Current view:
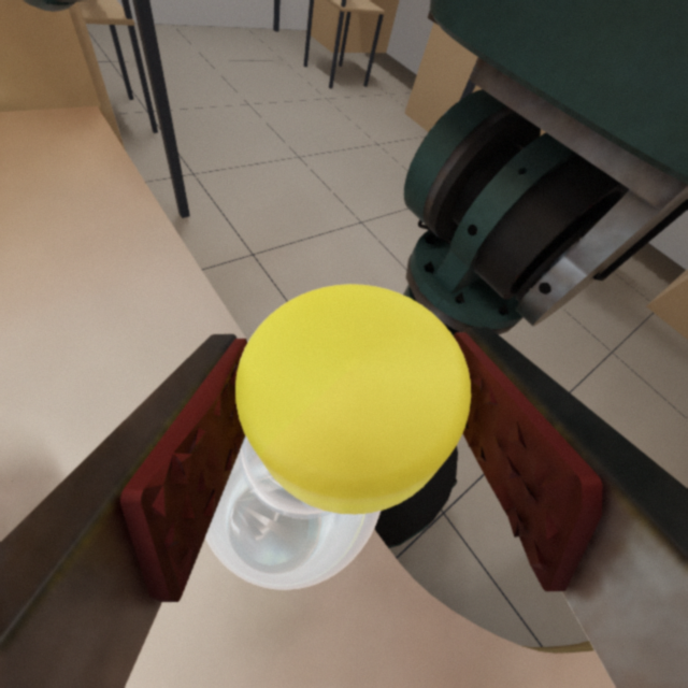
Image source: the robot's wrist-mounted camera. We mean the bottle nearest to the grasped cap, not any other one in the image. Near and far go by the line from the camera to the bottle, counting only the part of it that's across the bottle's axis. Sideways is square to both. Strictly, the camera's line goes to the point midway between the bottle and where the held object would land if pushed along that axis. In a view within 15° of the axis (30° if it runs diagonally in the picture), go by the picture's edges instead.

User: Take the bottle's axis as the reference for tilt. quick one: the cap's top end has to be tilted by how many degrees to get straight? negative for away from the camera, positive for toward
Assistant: -6°
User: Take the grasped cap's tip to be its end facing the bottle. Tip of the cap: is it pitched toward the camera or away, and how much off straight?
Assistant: Away, 6°
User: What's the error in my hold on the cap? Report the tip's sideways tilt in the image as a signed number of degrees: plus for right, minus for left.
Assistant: 11°
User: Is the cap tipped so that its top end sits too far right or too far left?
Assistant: left
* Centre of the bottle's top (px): (316,423)
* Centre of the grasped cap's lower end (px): (351,406)
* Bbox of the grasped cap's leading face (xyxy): [253, 327, 450, 515]
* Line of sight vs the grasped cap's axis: 22°
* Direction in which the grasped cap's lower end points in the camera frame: [0.00, 0.54, 0.84]
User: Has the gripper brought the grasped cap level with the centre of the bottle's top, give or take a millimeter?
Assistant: No
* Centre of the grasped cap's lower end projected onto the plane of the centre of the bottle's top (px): (336,433)
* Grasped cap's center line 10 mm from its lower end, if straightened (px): (363,385)
